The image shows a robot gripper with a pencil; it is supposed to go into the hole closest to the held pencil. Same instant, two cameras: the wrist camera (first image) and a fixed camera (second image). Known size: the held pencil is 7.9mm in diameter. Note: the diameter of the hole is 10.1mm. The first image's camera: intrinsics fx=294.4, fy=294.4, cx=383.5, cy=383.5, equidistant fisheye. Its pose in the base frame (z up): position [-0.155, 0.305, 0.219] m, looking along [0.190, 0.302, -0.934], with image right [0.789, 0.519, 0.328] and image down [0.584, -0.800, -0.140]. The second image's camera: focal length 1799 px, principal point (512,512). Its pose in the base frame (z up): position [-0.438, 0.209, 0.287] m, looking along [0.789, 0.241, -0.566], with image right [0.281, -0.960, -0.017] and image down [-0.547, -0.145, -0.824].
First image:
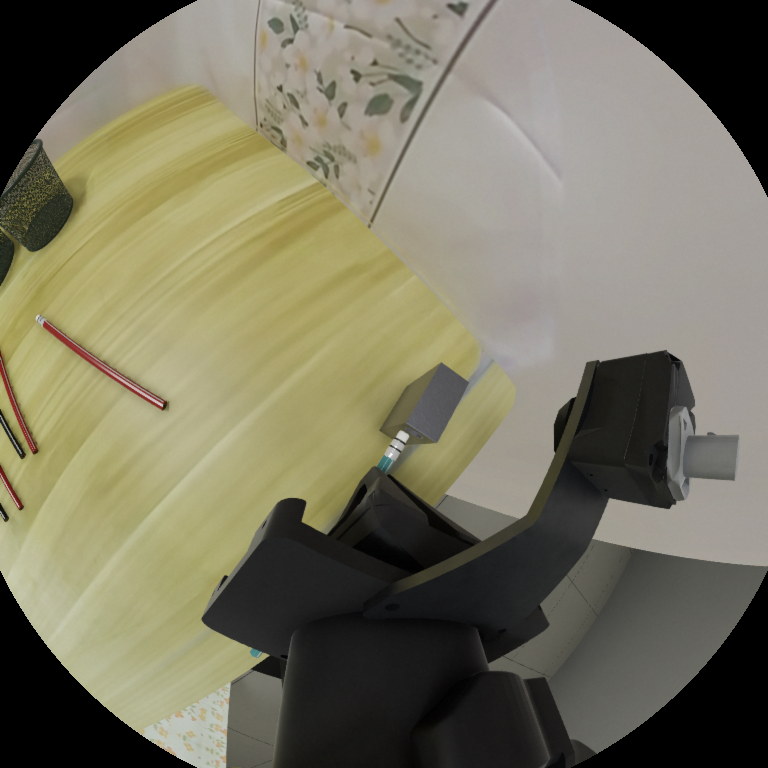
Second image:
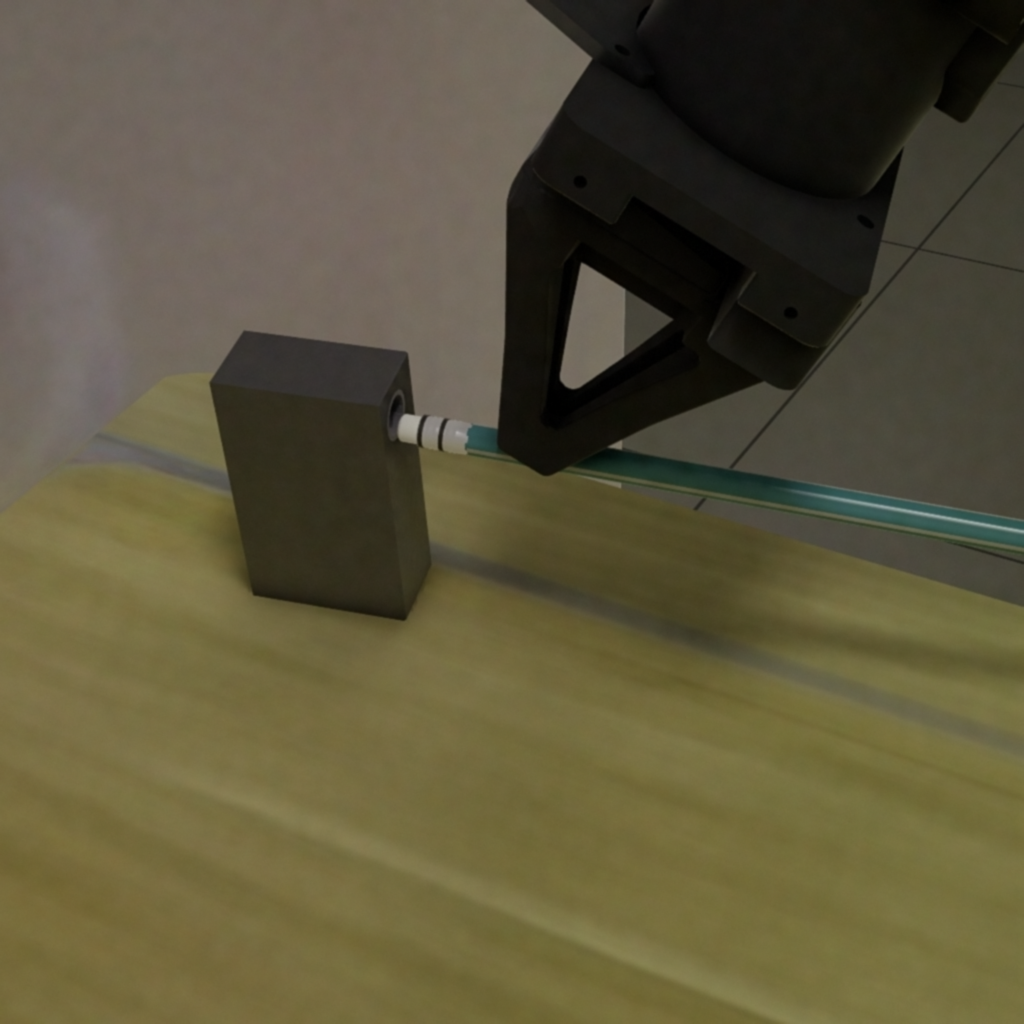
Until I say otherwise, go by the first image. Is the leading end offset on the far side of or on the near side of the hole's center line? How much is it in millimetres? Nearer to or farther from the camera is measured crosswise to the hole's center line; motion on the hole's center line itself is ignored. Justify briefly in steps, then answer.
The first image: leading end at (404,432), hole at (413,433)
The second image: leading end at (401,427), hole at (396,415)
Let g be the gap along the axis, d the offset away from the first image's camera, and s the offset to the right in the first image
s ≈ -4.6 mm
In the first image it looks 2.5 mm out along the axis: 0.98 g + 0.22 d = 2.5
In the second image it looks 2.6 mm across the axis (down is positive): 0.59 d - 0.81 s = 2.6
Solving: g = 3.0 mm, d = -1.9 mm
So: 1.9 mm to the near side
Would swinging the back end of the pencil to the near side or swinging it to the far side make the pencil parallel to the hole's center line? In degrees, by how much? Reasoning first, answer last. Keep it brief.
If it were straight, the pencil would be seen about 78° from end-on
It's seen about 81° from end-on
Its back end leans 81 - 78 = 3° to the far side, so its leading end points to the near side
So: 3° to the near side
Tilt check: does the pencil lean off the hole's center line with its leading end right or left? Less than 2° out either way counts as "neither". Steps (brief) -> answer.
Leading end at (404,432)
50 mm back along its center line: (358,506)
If it were straight, that would be at (359,506)
The difference has a component of 0.8 px left
At about 1.78 px/mm, that's 0.8 / 1.78 = 0.4 mm
Its back end leans asin(0.4 / 50) = 0° that way
So: neither
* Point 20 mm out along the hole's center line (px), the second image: (475,426)
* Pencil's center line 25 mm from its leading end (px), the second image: (501,445)
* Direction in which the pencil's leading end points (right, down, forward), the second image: [-0.96, -0.18, 0.21]
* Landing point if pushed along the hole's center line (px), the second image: (389,425)
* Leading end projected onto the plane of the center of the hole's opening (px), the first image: (407,428)
